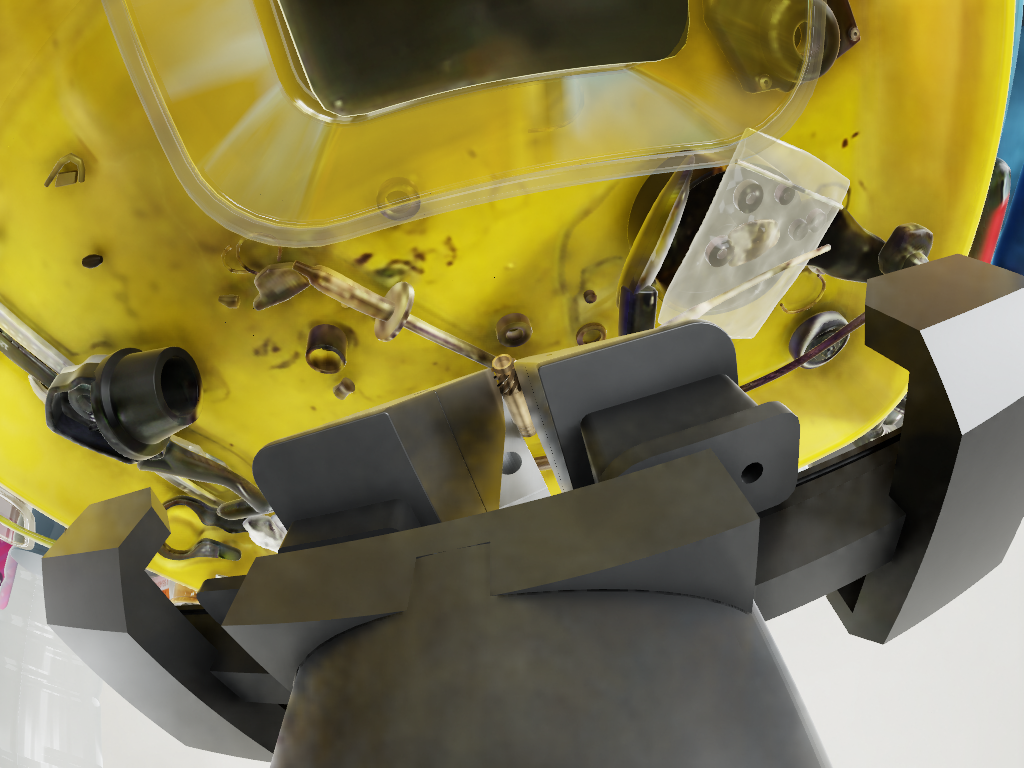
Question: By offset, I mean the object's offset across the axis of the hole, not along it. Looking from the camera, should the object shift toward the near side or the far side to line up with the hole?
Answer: Near side
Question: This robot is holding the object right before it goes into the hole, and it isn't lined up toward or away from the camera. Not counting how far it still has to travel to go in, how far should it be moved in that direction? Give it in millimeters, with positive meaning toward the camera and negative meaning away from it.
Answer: +8.7 mm
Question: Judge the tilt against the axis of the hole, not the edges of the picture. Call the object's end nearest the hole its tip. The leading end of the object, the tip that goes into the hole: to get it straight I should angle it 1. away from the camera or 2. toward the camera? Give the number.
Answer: 1
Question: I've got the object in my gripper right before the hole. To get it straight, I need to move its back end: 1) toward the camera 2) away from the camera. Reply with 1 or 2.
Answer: 1
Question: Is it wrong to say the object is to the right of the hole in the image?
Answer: No
